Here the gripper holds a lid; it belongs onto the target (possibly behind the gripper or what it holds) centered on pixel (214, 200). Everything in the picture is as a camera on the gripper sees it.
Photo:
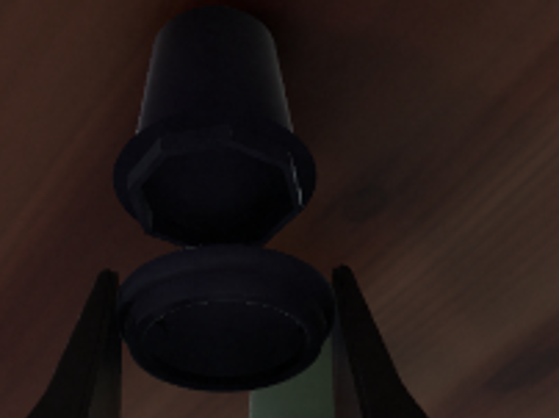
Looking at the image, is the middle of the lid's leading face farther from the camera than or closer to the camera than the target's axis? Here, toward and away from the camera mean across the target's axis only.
Farther
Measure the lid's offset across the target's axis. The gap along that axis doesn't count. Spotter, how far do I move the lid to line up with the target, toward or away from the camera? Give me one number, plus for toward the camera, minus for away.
+5.1 mm
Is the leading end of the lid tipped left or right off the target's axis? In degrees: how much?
Right, 0.6°
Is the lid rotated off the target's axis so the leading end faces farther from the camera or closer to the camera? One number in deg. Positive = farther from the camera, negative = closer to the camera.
-2.8
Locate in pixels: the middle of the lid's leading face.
(225, 307)
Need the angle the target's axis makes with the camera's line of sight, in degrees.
49.9°
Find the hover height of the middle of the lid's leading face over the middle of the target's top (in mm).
18.3 mm
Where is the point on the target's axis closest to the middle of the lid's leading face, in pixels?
(214, 289)
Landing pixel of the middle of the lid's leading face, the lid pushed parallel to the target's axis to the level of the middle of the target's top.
(224, 219)
